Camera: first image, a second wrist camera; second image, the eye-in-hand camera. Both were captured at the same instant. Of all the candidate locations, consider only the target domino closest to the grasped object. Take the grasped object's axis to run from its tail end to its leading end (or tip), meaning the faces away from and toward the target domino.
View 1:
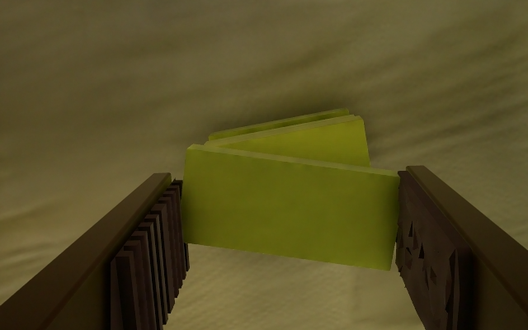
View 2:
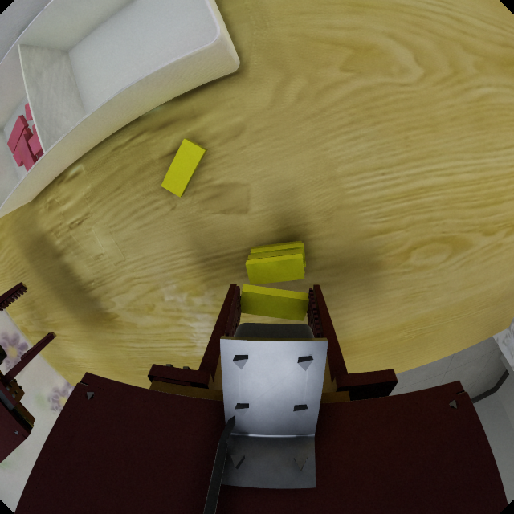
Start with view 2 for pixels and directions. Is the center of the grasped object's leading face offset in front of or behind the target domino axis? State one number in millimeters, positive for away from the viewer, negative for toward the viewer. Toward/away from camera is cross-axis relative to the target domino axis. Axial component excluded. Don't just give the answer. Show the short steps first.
View 2: leading end at (274,299), target domino at (275,272)
View 1: leading end at (289,202), target domino at (288,169)
Let g be the gap along the axis, d the offset away from view 2's camera, and s the offset to the right in view 2
s ≈ -0.2 mm
In view 2 it looks 18.9 mm out along the axis: 0.55 g + 0.84 d = 18.9
In view 1 it looks 7.2 mm out along the axis: 0.23 g - 0.97 d + 0.01 s = 7.2
Solving: g = 33.6 mm, d = 0.5 mm
So: +0.5

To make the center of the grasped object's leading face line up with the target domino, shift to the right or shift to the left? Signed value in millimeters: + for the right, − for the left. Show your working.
Leading end at (274,299), target domino at (275,272)
Gap along the axis ≈ 33.7 mm
Pushed straight on, it lands at (275,272)
Its miss has a component of 0.2 px to the left
Scale that way ≈ 1.25 px/mm
Offset = 0.2 / 1.25 = 0.2 mm
So: +0.2

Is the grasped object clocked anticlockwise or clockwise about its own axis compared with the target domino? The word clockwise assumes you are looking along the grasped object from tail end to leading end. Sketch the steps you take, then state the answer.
Across its leading end, its midline runs from (241,294) to (306,303)
Matched to the target domino, that would run from (242,302) to (307,296)
So it's rolled about 18° clockwise
So: clockwise

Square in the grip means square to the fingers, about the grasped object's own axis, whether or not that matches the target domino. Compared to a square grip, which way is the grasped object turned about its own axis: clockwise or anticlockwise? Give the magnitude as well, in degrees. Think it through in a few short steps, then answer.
Across its leading end, its midline runs from (241,294) to (306,303)
Square in the fingers, that would run from (241,298) to (307,299)
So it's rolled about 9° clockwise
So: 9° clockwise

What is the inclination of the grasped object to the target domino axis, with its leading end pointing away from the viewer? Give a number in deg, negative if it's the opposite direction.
-2

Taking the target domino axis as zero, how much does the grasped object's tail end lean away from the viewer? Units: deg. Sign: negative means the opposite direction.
+2
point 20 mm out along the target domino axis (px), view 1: (288,187)
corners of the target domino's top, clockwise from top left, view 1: (200,148), (363,117), (375,189), (216,217)
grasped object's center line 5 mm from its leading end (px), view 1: (289,207)
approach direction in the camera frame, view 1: [0.04, -0.22, 0.97]
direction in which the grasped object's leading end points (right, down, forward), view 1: [0.05, -0.18, 0.98]
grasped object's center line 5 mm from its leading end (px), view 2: (274,304)
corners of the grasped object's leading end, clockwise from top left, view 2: (243,283), (310,293), (302,313), (240,305)
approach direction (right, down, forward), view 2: [0.08, -0.50, 0.87]
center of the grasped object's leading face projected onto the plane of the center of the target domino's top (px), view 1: (288,167)
